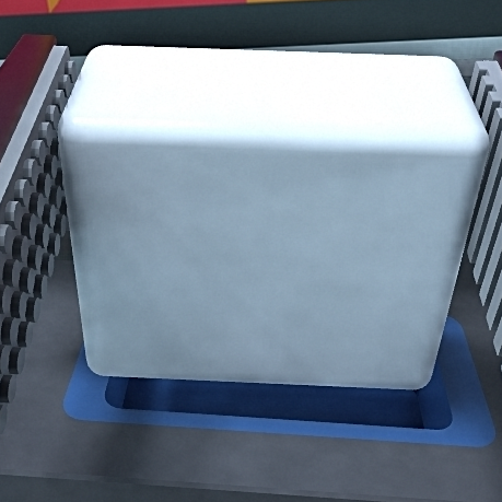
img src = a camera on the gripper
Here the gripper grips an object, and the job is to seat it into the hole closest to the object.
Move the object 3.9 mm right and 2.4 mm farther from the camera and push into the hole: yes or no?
No. Swing the object's tail end 6° farther from the camera, pivoting on its leading end. Then make that move, and slide it straight in.
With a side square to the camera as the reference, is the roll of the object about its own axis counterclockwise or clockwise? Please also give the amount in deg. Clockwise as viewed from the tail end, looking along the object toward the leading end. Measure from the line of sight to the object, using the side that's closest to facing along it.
2° counterclockwise
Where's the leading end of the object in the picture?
(257, 334)
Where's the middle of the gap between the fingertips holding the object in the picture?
(270, 104)
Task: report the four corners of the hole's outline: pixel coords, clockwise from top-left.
(129, 304), (427, 323), (456, 431), (100, 407)
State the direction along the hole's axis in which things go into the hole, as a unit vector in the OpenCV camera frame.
[-0.03, 0.87, 0.49]
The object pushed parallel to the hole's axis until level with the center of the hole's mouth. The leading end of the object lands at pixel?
(255, 368)
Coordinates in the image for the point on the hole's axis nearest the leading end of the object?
(280, 327)
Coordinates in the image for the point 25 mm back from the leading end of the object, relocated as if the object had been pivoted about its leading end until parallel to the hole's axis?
(265, 215)
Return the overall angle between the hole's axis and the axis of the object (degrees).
6
